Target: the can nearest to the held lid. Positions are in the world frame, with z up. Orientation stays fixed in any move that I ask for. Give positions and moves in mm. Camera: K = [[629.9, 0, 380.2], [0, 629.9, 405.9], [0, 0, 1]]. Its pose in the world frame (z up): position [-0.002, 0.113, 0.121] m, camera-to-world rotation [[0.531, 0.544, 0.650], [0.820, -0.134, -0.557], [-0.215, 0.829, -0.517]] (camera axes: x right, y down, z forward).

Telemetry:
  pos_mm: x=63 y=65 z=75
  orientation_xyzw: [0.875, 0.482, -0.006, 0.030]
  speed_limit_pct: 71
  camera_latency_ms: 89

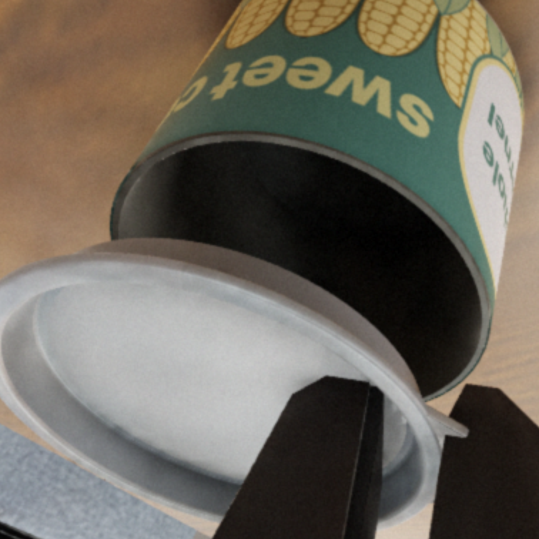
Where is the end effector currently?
x=63 y=65 z=75
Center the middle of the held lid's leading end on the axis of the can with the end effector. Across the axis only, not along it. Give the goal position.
x=67 y=68 z=75
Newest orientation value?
[0.875, 0.482, -0.006, 0.030]
